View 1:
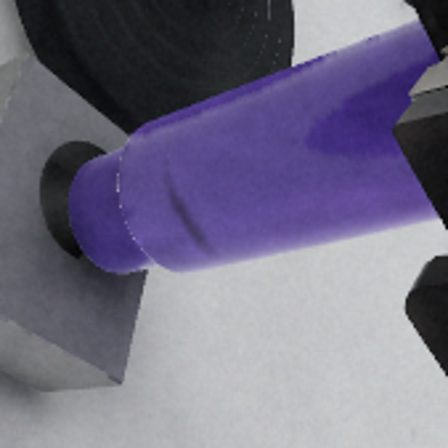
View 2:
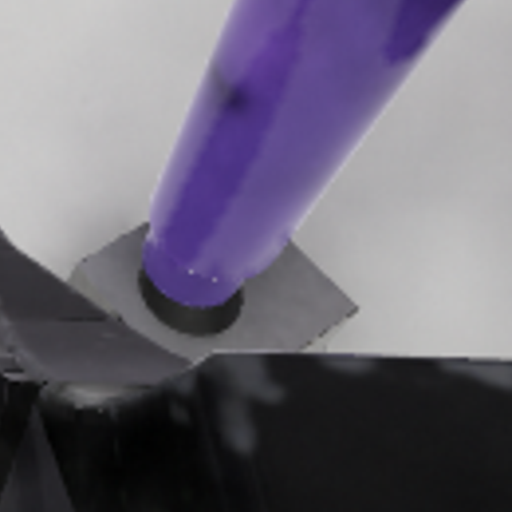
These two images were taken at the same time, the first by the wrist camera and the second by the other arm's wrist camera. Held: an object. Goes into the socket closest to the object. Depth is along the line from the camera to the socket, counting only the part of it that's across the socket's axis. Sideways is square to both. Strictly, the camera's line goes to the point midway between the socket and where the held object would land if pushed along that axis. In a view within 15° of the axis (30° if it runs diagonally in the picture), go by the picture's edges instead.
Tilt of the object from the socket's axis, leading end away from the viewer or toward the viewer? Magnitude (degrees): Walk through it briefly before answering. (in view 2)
Leading end at (190, 264)
50 mm back along its center line: (252, 153)
If it were straight, that would be at (254, 152)
The difference has a component of 1.1 px toward the viewer
At about 3.55 px/mm, that's 1.1 / 3.55 = 0.3 mm
Its tail end leans asin(0.3 / 50) = 0° that way
Answer: 0 degrees
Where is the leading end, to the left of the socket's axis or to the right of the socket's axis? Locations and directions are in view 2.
left
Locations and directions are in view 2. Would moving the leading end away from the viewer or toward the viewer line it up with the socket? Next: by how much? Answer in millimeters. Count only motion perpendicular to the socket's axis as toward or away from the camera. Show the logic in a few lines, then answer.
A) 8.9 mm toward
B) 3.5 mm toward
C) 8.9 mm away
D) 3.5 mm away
View 2: leading end at (190, 264), socket at (190, 287)
View 1: leading end at (110, 215), socket at (88, 201)
Let g be the gap along the axis, d the offset away from view 2's camera, and s the offset to the right in view 2
s ≈ -2.9 mm
In view 2 it looks 5.2 mm out along the axis: 0.54 g + 0.84 d + 0.01 s = 5.2
In view 1 it looks 3.9 mm out along the axis: 0.65 g - 0.27 d - 0.71 s = 3.9
Solving: g = 4.3 mm, d = 3.5 mm
Answer: B
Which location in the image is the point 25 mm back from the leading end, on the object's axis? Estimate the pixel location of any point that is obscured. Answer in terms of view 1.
(189, 192)
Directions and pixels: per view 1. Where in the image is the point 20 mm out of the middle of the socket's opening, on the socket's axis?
(147, 183)
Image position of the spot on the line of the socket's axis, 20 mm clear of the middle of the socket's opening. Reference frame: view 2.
(212, 249)
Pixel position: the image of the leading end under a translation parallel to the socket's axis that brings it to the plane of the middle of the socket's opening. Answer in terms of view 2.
(185, 271)
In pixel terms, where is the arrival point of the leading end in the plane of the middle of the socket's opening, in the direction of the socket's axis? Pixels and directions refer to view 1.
(98, 219)
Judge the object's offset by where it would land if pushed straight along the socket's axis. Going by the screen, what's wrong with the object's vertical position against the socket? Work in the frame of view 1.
It's low
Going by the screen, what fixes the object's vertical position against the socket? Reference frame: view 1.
Bring it higher
